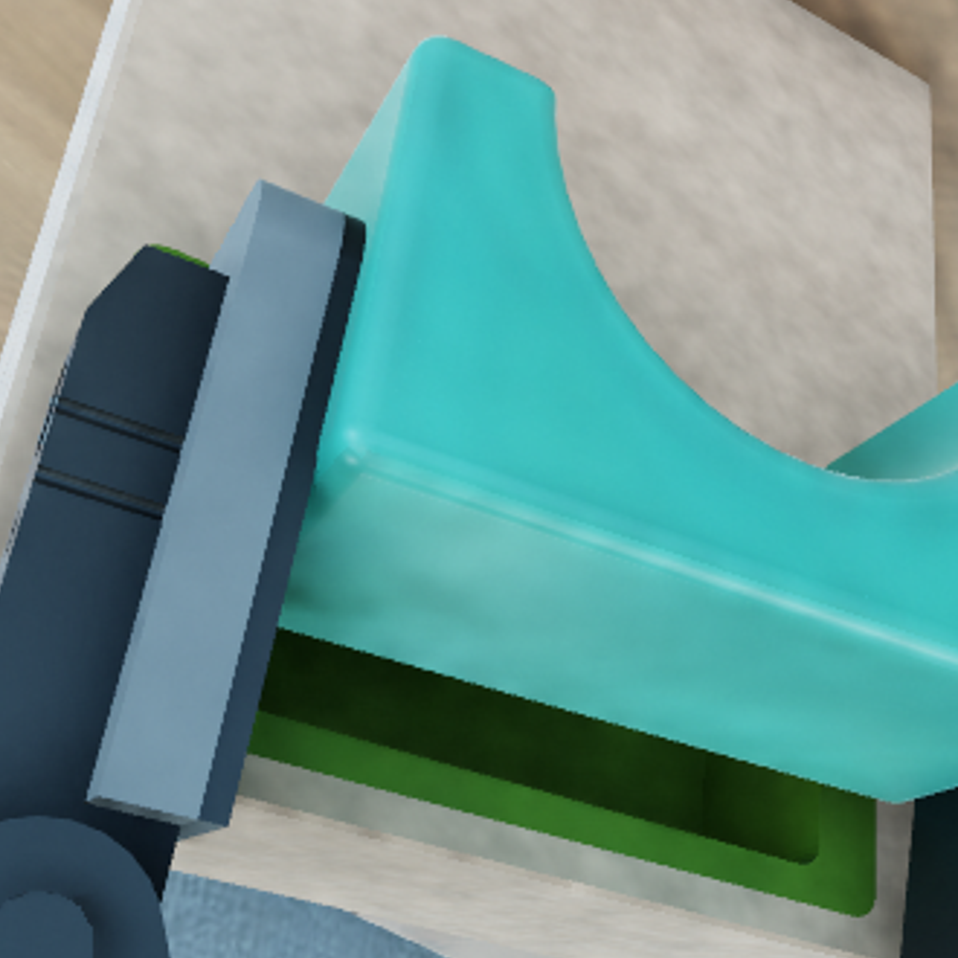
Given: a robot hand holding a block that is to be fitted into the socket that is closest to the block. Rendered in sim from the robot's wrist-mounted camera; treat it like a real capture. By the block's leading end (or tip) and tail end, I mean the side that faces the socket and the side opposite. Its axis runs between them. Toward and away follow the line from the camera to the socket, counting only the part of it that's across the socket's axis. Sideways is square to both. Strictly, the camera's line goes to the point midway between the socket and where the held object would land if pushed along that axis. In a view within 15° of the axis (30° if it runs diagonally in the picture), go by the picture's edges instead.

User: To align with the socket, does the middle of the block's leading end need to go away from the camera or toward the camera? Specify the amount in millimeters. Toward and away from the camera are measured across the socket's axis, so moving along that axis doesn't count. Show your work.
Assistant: Leading end at (604, 548), socket at (530, 600)
Gap along the axis ≈ 5.8 mm
Pushed straight in, it lands at (566, 573)
Its miss has a component of 45.2 px away from the camera
Scale that way ≈ 9.57 px/mm
Offset = 45.2 / 9.57 = 4.7 mm
So: 4.7 mm toward
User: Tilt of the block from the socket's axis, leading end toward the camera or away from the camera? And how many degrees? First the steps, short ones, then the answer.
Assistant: If it were straight, the block would be seen about 41° from end-on
It's seen about 36° from end-on
Its tail end leans 41 - 36 = 5° toward the camera, so its leading end points away from the camera
So: 5° away
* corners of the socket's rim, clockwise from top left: (210, 301), (824, 550), (818, 870), (119, 671)
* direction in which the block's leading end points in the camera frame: [-0.44, 0.30, 0.85]
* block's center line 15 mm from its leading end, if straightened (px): (717, 473)
